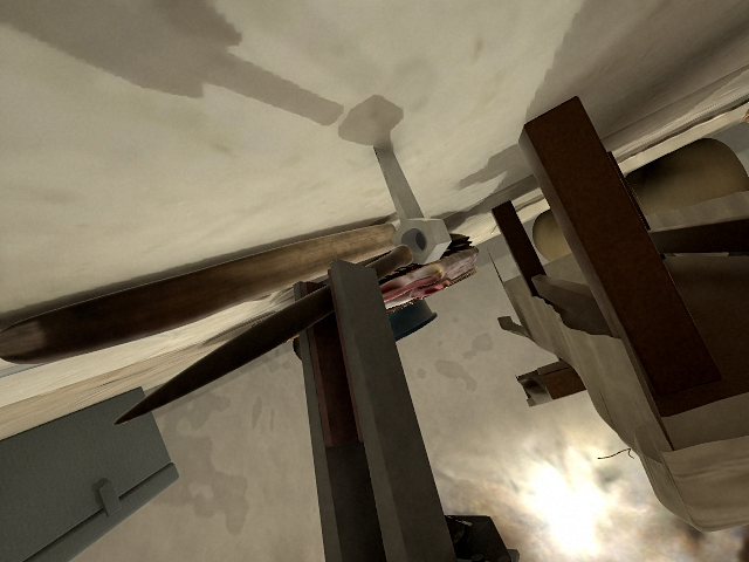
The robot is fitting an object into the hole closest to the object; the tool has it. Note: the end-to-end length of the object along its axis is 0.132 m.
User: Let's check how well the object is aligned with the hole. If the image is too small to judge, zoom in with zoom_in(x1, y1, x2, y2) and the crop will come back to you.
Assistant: zoom_in(350, 200, 470, 320)
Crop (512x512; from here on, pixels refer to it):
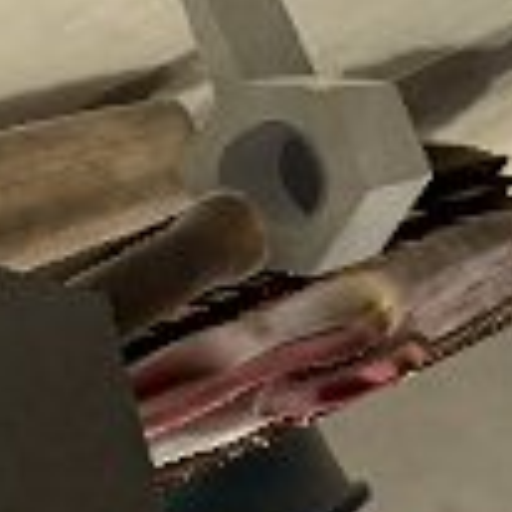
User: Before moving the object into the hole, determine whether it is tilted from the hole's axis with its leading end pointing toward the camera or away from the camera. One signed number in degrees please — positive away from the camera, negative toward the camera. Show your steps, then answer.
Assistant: If it were straight, the object would be seen about 28° from end-on
It's seen about 27° from end-on
Its tail end leans 28 - 27 = 1° toward the camera, so its leading end points away from the camera
Answer: +1
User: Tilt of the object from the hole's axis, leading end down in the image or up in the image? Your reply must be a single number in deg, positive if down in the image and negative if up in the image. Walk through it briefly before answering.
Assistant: Leading end at [228, 234]
20 mm back along its center line: [156, 277]
If it were straight, that would be at [146, 256]
The difference has a component of 22.9 px down in the image
At about 9.26 px/mm, that's 22.9 / 9.26 = 2.5 mm
Its tail end leans asin(2.5 / 20) = 7° that way, so its leading end points up in the image
Answer: -7
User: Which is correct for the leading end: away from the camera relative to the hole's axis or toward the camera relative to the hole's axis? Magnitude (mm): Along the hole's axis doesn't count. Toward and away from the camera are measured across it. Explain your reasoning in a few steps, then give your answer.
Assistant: Leading end at [228, 234], hole at [269, 178]
Gap along the axis ≈ 7.5 mm
Pushed straight in, it lands at [256, 227]
Its miss has a component of 23.4 px away from the camera
Scale that way ≈ 7.28 px/mm
Offset = 23.4 / 7.28 = 3.2 mm
Answer: Away, 3.2 mm
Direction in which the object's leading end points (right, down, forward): [0.47, -0.30, 0.83]
